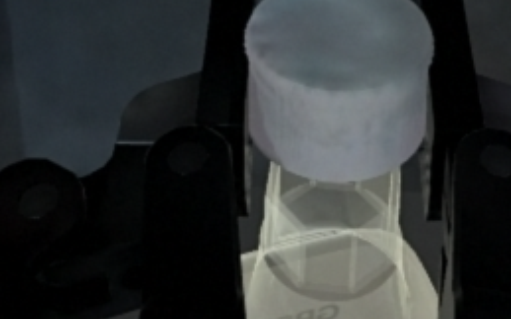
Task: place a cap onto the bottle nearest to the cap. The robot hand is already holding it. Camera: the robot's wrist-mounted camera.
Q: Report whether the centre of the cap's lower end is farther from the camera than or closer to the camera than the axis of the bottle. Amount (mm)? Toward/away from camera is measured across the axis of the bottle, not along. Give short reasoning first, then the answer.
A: Leading end at (336, 111), bottle at (334, 179)
Gap along the axis ≈ 19.5 mm
Pushed straight on, it lands at (331, 199)
Its miss has a component of 19.2 px closer to the camera
Scale that way ≈ 4.55 px/mm
Offset = 19.2 / 4.55 = 4.2 mm
Answer: Closer, 4.2 mm
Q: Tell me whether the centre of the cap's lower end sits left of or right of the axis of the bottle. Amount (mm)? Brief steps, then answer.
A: Leading end at (336, 111), bottle at (334, 179)
Gap along the axis ≈ 19.5 mm
Pushed straight on, it lands at (331, 199)
Its miss has a component of 1.8 px left
Scale that way ≈ 5.69 px/mm
Offset = 1.8 / 5.69 = 0.3 mm
Answer: Left, 0.3 mm
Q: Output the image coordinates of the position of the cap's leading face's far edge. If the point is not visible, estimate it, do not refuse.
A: (339, 52)
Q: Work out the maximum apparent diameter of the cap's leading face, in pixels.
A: 183 px
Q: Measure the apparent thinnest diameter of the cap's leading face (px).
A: 130 px
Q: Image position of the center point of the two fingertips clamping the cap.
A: (334, 0)
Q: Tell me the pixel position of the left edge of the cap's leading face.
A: (244, 106)
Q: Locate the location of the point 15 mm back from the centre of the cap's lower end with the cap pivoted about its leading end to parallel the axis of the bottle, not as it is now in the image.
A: (340, 38)
